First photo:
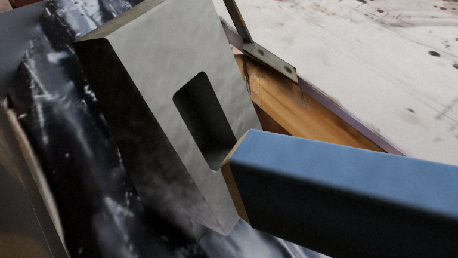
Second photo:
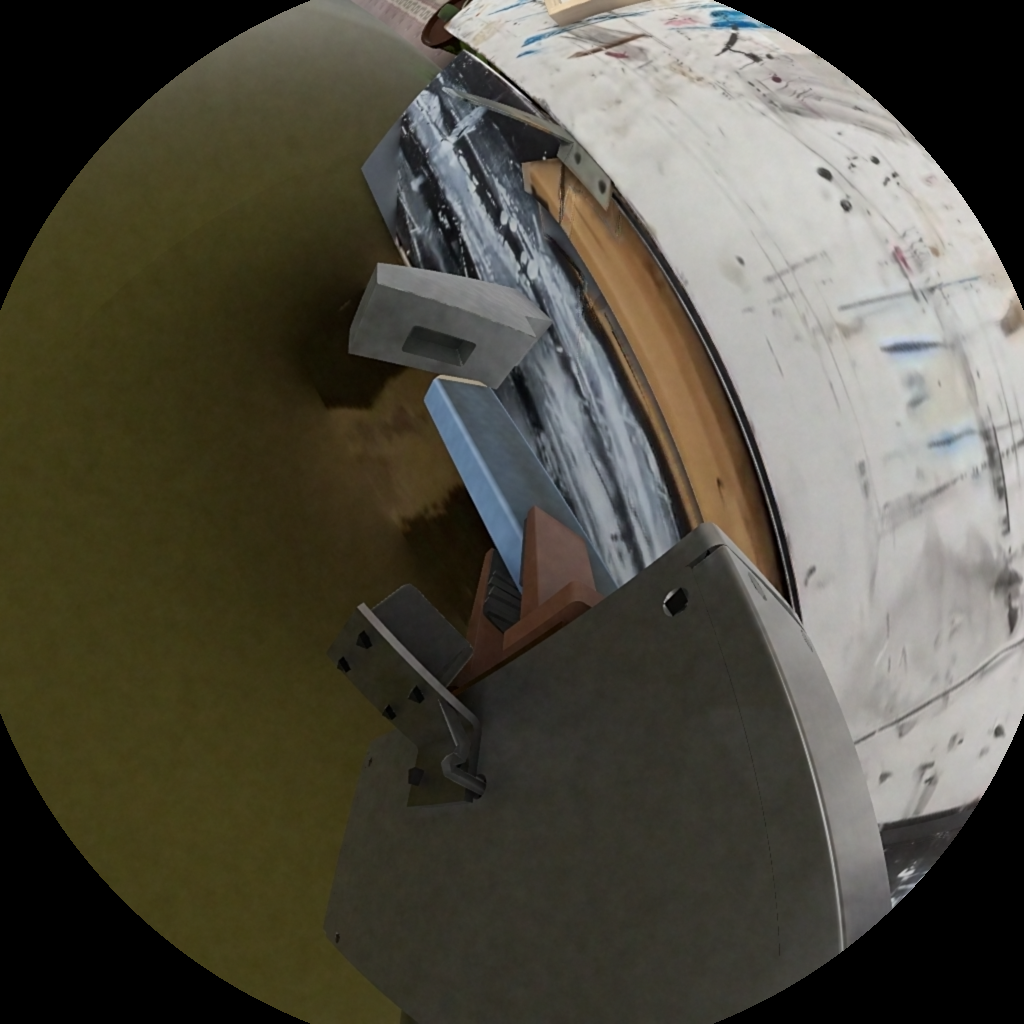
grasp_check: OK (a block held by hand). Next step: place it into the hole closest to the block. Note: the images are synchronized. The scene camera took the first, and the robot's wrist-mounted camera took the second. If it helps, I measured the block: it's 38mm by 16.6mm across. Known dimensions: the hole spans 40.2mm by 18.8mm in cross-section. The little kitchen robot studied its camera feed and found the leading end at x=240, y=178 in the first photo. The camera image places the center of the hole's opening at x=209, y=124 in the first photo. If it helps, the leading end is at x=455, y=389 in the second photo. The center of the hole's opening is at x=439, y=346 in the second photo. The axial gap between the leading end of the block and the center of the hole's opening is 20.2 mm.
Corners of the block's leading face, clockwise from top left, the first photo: x=240, y=131, x=258, y=189, x=240, y=220, x=218, y=163
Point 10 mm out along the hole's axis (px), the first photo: x=226, y=127
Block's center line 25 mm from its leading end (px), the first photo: x=307, y=196
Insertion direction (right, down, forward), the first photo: [-0.72, -0.13, 0.68]
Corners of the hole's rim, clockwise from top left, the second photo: x=413, y=324, x=477, y=344, x=462, y=367, x=400, y=351
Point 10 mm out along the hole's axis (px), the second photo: x=441, y=357
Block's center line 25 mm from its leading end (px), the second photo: x=472, y=417
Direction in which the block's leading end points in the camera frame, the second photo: [-0.44, -0.79, 0.43]
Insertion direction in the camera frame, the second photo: [-0.26, -0.86, 0.44]
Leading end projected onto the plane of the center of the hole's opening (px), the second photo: x=449, y=366
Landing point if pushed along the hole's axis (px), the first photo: x=203, y=166

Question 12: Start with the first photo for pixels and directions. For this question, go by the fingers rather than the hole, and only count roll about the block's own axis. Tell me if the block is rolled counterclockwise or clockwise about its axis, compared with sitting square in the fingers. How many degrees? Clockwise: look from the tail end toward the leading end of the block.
9 degrees counterclockwise

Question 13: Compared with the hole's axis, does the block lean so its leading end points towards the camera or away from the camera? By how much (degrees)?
11 degrees towards

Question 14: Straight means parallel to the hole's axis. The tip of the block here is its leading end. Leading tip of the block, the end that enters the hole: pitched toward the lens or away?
Toward the lens

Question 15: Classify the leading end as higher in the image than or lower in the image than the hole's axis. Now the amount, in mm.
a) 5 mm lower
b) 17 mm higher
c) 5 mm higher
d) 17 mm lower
d

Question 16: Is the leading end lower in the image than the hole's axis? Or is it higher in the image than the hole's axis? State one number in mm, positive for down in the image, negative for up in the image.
+17
